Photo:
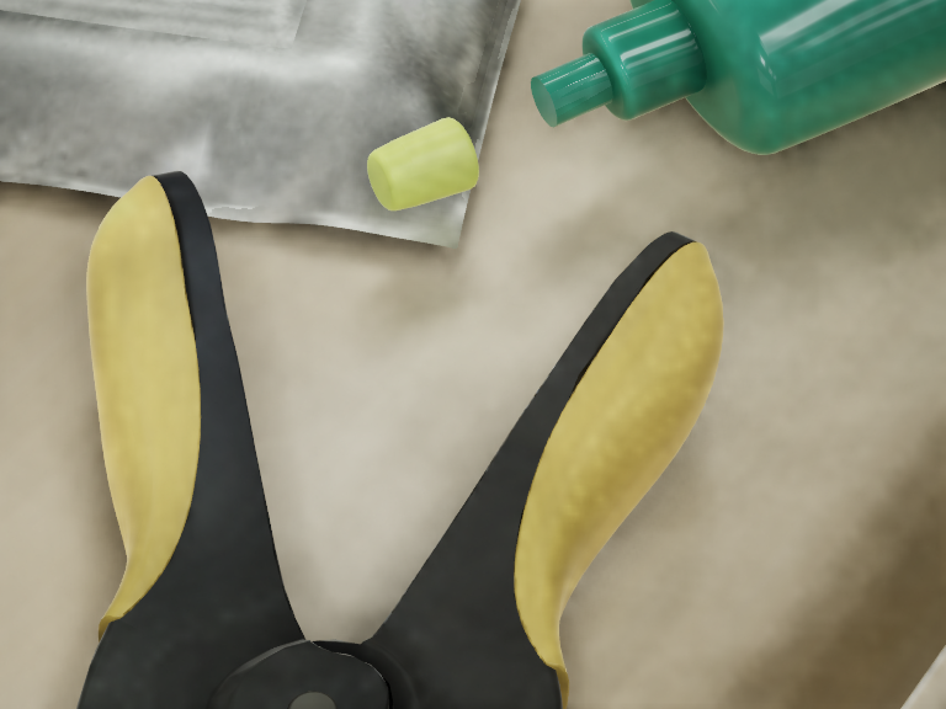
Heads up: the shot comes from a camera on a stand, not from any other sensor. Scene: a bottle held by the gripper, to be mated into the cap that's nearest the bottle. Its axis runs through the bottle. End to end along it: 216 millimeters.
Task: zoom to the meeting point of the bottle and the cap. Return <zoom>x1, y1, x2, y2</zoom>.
<zoom>430, 0, 770, 340</zoom>
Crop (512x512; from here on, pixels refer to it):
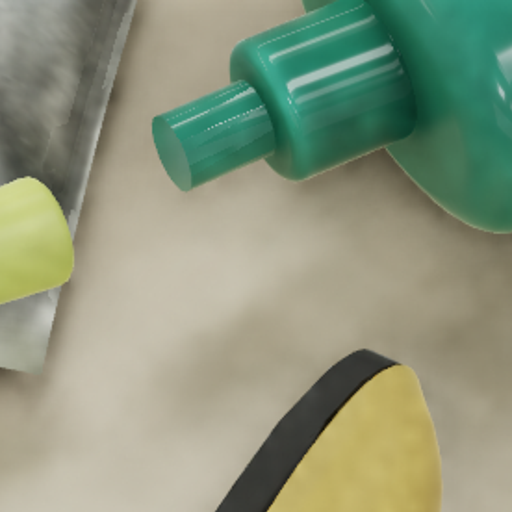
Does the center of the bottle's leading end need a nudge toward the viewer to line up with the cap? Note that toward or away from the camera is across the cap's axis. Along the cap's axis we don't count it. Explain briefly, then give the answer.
Leading end at (171, 154), cap at (49, 228)
Gap along the axis ≈ 14.6 mm
Pushed straight in, it lands at (49, 198)
Its miss has a component of 9.9 px toward the viewer
Scale that way ≈ 3.47 px/mm
Offset = 9.9 / 3.47 = 2.9 mm
Answer: No
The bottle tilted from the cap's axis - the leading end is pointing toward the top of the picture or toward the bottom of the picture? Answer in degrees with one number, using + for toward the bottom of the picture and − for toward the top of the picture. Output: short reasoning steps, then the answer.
Leading end at (171, 154)
30 mm back along its center line: (416, 48)
If it were straight, that would be at (412, 67)
The difference has a component of 15.9 px toward the top of the picture
At about 9.35 px/mm, that's 15.9 / 9.35 = 1.7 mm
Its rear end leans asin(1.7 / 30) = 3° that way, so its leading end points toward the bottom of the picture
Answer: 3
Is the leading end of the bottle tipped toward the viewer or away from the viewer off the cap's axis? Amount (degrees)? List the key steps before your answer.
Leading end at (171, 154)
30 mm back along its center line: (416, 48)
If it were straight, that would be at (412, 67)
The difference has a component of 11.6 px toward the viewer
At about 4.3 px/mm, that's 11.6 / 4.3 = 2.7 mm
Its rear end leans asin(2.7 / 30) = 5° that way, so its leading end points away from the viewer
Answer: 5 degrees away
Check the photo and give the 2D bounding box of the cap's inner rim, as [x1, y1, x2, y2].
[27, 184, 71, 272]
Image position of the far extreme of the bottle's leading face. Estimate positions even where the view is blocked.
(159, 158)
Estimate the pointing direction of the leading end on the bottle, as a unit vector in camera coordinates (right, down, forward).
[-0.88, 0.40, -0.24]
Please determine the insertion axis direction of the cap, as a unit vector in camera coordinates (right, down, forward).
[-0.88, 0.35, -0.34]
